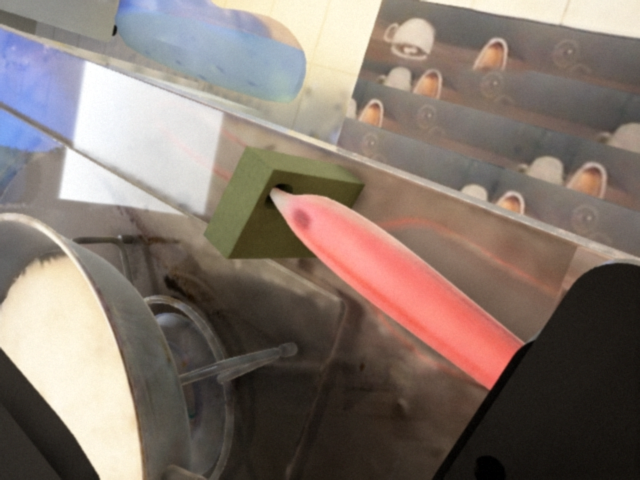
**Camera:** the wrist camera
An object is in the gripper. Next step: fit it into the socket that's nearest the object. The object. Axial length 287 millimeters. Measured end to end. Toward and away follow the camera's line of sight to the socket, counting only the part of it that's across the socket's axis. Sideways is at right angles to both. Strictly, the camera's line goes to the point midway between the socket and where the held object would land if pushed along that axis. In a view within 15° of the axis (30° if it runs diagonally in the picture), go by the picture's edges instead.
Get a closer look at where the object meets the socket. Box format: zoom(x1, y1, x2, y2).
zoom(240, 140, 340, 240)
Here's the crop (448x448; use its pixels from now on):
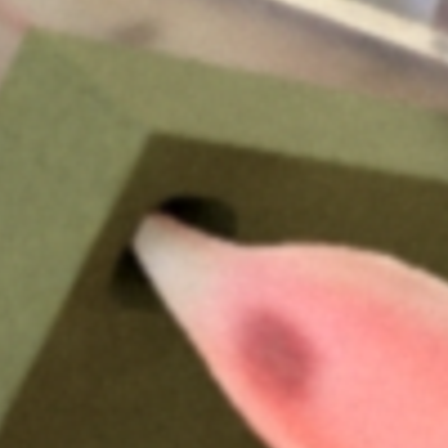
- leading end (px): (151, 234)
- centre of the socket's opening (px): (174, 255)
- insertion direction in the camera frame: [-0.64, -0.58, 0.50]
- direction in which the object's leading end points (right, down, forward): [-0.67, -0.52, 0.54]
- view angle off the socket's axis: 54°
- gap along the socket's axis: 1.2 mm
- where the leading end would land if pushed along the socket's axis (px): (143, 227)

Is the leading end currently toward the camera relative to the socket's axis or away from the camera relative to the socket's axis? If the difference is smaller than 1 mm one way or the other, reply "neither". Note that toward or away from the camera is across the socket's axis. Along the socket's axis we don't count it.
toward

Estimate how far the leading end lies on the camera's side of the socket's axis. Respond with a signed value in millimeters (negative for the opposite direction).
6.6

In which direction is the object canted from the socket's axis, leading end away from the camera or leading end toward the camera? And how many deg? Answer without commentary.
2° away

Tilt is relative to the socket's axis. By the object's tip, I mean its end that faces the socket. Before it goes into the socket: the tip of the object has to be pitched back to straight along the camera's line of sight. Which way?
Toward the lens
